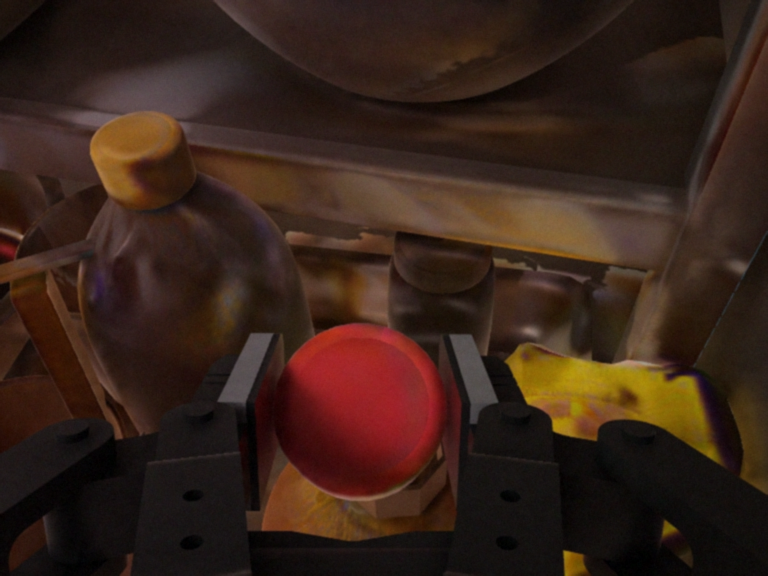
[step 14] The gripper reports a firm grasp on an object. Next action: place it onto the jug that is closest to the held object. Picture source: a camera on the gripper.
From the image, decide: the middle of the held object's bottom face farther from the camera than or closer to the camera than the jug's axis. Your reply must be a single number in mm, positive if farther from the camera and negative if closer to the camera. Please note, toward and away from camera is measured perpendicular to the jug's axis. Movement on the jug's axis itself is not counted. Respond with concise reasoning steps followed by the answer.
Leading end at (361, 420), jug at (393, 441)
Gap along the axis ≈ 25.6 mm
Pushed straight on, it lands at (366, 470)
Its miss has a component of 27.0 px closer to the camera
Scale that way ≈ 3.48 px/mm
Offset = 27.0 / 3.48 = 7.8 mm
Answer: -7.8
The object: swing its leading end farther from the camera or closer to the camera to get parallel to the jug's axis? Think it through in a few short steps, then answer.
If it were straight, the object would be seen about 30° from end-on
It's seen about 8° from end-on
Its tail end leans 30 - 8 = 22° closer to the camera, so its leading end points farther from the camera
Answer: Closer
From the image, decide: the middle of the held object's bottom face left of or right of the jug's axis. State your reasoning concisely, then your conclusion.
Leading end at (361, 420), jug at (393, 441)
Gap along the axis ≈ 25.6 mm
Pushed straight on, it lands at (366, 470)
Its miss has a component of 28.4 px left
Scale that way ≈ 3.81 px/mm
Offset = 28.4 / 3.81 = 7.5 mm
Answer: Left
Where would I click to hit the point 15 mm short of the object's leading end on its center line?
(361, 410)
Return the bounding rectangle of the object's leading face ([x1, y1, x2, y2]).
[283, 345, 438, 501]
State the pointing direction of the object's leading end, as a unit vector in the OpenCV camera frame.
[-0.03, 0.33, 0.94]
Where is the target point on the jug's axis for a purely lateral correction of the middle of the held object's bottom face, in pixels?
(390, 389)
